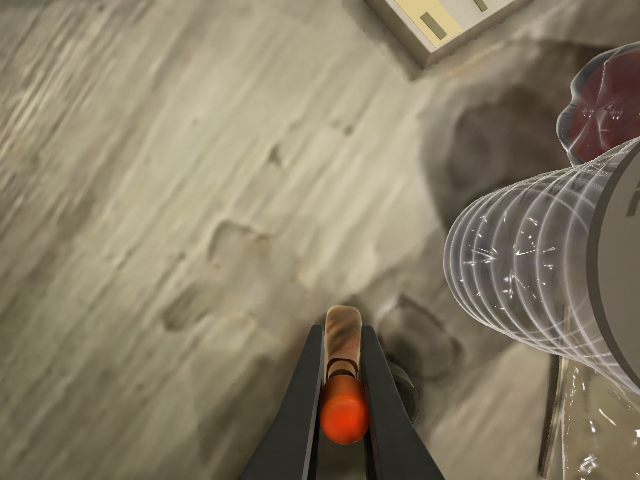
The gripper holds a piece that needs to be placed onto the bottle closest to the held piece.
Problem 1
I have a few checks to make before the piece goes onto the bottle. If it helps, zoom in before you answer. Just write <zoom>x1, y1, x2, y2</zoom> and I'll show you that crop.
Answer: <zoom>280, 340, 390, 450</zoom>
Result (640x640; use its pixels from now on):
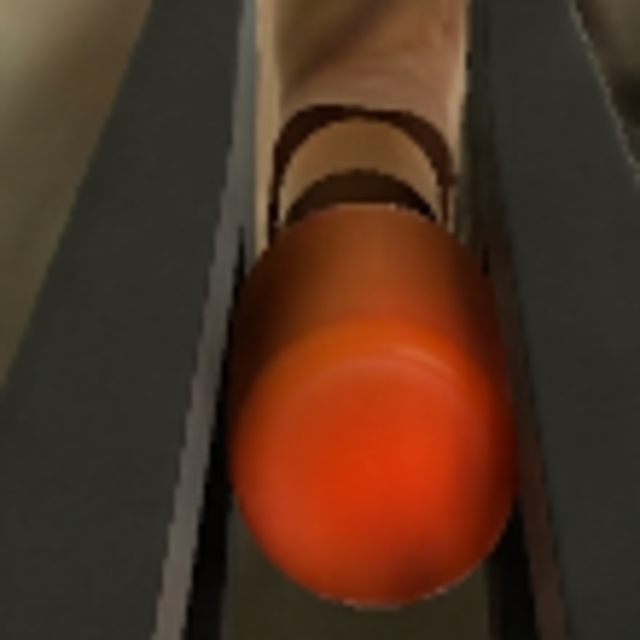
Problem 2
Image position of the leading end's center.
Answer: [366, 326]
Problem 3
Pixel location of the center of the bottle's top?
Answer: [360, 255]
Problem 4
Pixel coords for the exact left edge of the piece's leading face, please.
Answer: [231, 326]
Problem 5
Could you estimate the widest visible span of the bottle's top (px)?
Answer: 175
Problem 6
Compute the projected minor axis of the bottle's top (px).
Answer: 169
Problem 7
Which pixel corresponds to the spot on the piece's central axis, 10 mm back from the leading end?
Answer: [372, 433]
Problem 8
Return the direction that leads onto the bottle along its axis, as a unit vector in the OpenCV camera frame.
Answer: [0.06, 0.04, 1.00]
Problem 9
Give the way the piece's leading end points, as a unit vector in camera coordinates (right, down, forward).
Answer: [0.04, -0.02, 1.00]
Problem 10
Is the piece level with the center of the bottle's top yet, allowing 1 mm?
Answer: no
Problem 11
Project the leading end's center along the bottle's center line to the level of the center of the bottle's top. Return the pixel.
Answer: [364, 211]
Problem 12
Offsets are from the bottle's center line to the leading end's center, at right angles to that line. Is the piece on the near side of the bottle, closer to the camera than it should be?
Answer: Yes
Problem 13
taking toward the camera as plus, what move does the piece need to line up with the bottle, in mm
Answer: -2 mm
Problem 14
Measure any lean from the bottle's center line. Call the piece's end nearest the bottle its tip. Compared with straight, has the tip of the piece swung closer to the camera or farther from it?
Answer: closer
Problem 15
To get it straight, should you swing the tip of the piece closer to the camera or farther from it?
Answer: farther
